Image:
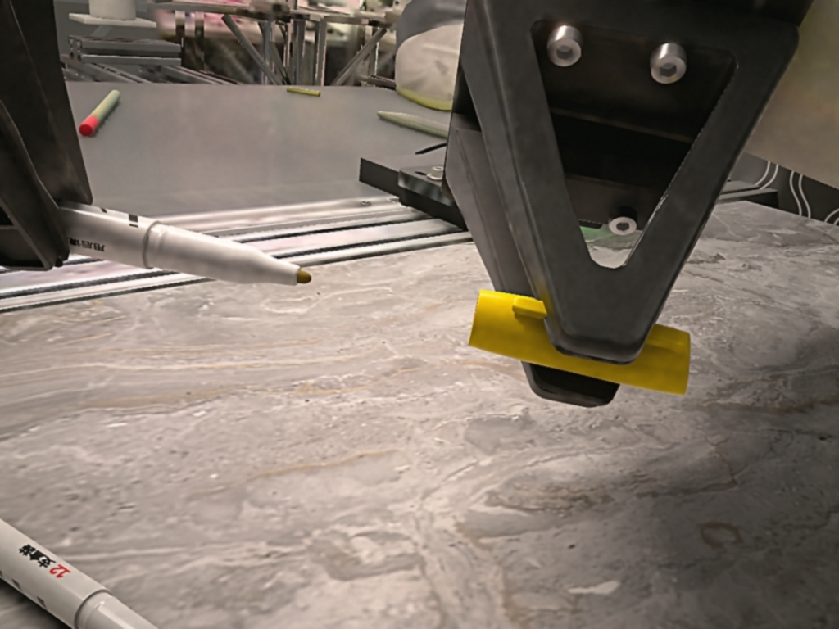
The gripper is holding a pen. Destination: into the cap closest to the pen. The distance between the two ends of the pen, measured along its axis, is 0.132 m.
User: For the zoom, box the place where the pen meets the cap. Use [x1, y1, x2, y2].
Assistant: [160, 80, 530, 450]
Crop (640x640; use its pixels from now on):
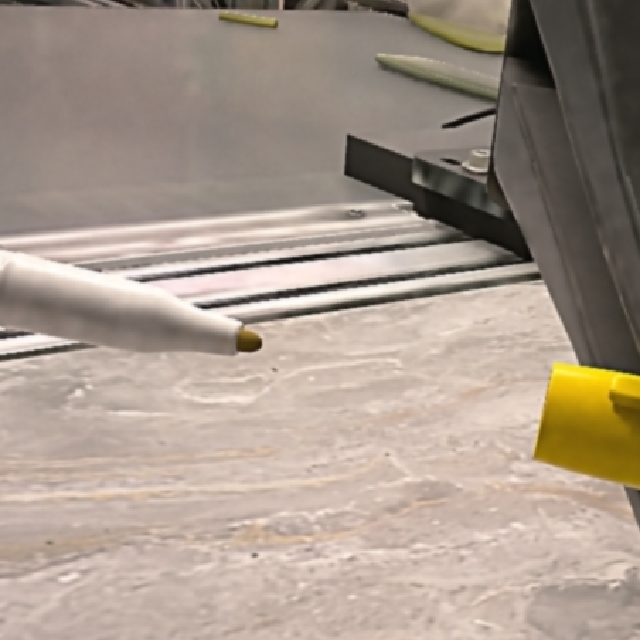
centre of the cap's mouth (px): (542, 411)
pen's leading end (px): (262, 344)
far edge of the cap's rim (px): (542, 410)
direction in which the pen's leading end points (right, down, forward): [0.97, 0.21, -0.08]
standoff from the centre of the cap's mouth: 32.4 mm
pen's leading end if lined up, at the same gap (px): (255, 347)
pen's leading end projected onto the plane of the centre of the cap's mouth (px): (543, 406)
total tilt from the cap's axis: 1.3°
